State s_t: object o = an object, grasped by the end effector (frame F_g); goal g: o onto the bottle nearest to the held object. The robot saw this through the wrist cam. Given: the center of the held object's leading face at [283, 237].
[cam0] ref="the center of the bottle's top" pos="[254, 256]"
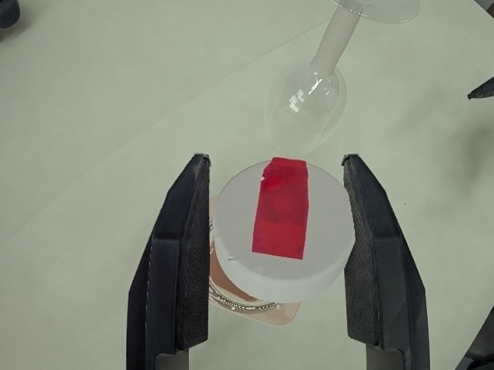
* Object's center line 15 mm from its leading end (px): [286, 212]
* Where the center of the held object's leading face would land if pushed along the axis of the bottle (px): [277, 241]

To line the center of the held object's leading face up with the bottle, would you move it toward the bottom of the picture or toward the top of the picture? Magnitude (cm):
Down, 0.51 cm

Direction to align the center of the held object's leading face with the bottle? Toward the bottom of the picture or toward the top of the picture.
Down

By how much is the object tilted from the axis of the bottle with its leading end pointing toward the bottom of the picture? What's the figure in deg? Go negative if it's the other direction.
17

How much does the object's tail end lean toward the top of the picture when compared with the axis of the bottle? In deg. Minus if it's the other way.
17

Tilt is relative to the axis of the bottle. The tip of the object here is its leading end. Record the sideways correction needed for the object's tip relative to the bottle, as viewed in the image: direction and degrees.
Left, 8°

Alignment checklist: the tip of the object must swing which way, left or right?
left
